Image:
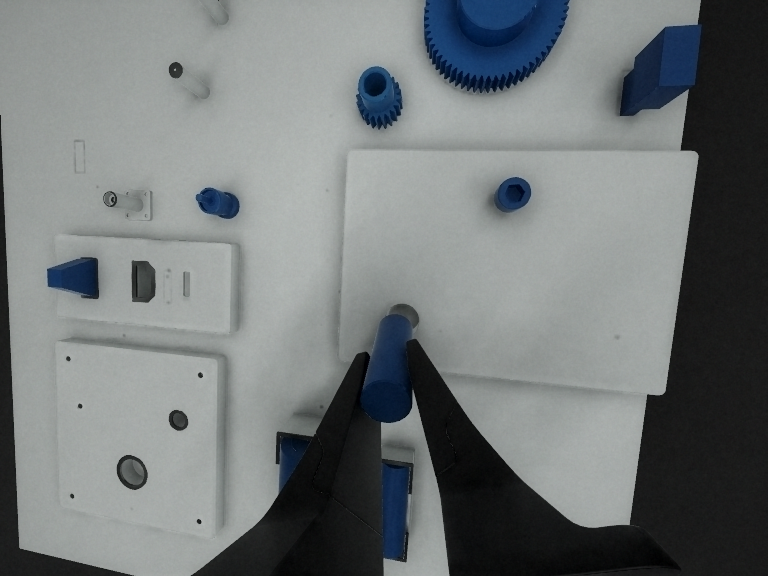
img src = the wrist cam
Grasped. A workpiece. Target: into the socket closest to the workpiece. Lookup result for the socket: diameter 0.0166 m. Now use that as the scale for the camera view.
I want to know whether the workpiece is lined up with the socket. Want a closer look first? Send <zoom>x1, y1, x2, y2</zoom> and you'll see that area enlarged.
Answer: <zoom>340, 280, 480, 420</zoom>
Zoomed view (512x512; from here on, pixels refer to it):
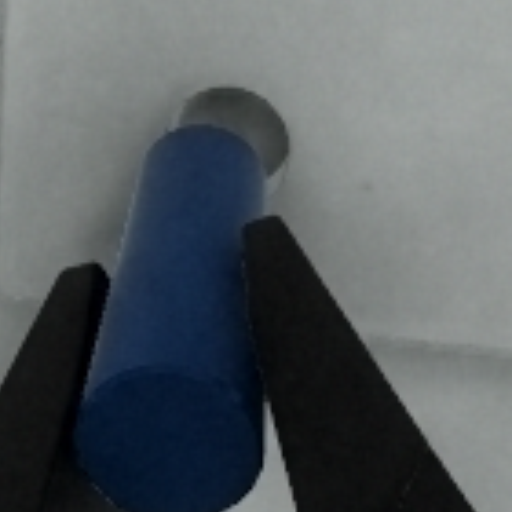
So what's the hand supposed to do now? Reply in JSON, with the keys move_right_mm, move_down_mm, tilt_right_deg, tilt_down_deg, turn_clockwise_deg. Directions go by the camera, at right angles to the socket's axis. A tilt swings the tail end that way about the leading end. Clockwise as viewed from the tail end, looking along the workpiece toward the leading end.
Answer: {"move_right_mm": 2.3, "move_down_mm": -2.7, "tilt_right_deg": -3, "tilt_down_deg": -14, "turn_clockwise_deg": 0}
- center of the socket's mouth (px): [226, 149]
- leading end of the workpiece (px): [202, 181]
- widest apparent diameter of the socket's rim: 126 px
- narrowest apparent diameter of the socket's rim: 121 px
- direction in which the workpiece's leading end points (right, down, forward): [0.10, -0.31, 0.94]
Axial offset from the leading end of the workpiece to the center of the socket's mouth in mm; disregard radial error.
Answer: Can't tell exactly when looking along the axis: about 0 to 13 mm. A look from the side would settle it.
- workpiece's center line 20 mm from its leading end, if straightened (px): [182, 219]
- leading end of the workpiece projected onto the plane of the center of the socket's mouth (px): [209, 168]
